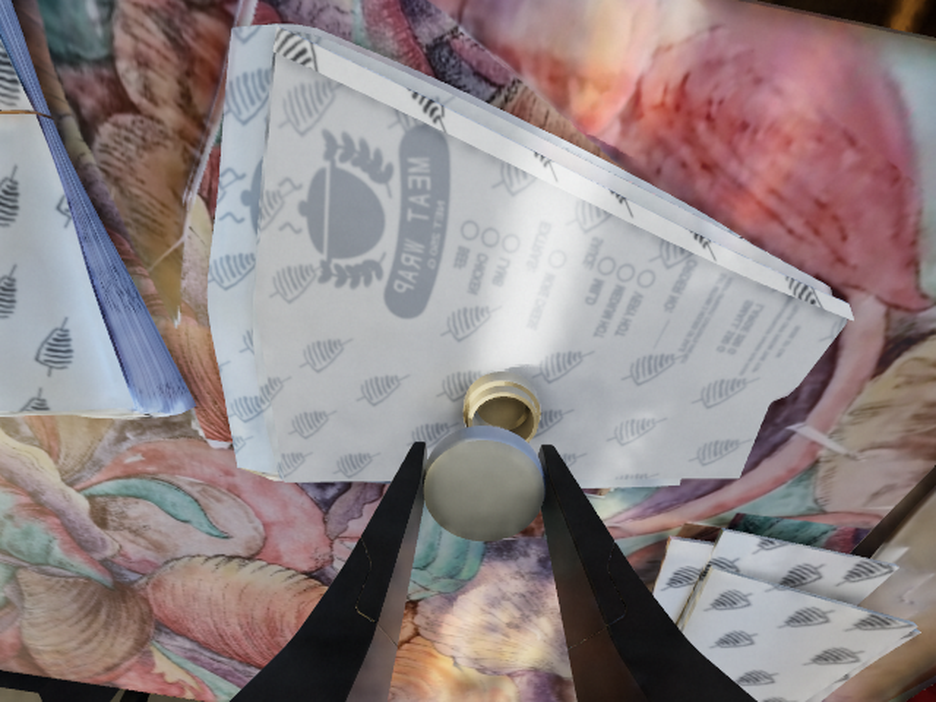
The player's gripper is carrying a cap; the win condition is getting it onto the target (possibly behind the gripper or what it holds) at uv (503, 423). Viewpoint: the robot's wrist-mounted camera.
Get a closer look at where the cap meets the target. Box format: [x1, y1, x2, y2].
[370, 320, 630, 580]
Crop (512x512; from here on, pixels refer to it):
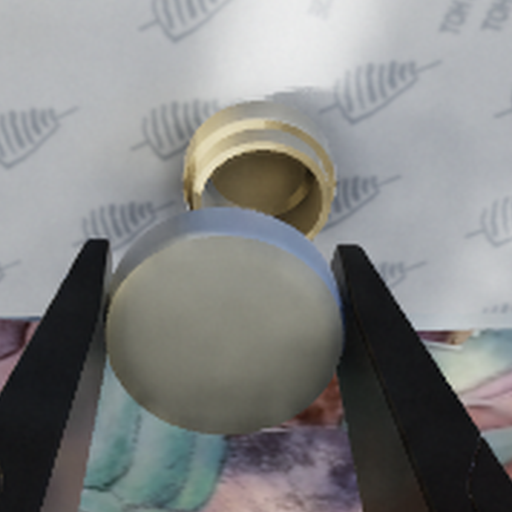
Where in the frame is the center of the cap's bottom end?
[222, 307]
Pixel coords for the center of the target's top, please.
[261, 202]
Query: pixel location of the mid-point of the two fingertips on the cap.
[213, 255]
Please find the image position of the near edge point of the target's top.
[258, 141]
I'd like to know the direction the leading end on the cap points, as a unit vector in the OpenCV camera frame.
[0.03, -0.29, 0.96]
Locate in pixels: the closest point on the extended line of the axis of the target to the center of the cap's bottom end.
[278, 358]
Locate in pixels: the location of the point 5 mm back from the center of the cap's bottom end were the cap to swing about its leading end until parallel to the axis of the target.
[223, 329]
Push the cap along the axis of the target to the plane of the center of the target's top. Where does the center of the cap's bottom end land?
[221, 162]
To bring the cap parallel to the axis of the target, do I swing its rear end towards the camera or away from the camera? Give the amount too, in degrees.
5.1 degrees away
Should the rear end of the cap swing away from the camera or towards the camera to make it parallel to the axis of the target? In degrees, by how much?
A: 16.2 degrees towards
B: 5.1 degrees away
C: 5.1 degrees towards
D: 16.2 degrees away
B
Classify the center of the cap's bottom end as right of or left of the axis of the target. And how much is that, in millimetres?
9 mm left
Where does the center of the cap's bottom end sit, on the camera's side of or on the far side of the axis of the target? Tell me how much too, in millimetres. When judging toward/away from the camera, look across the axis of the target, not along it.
12 mm to the camera's side
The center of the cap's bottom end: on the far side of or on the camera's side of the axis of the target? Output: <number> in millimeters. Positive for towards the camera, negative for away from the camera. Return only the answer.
+12
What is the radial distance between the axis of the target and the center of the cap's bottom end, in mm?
15
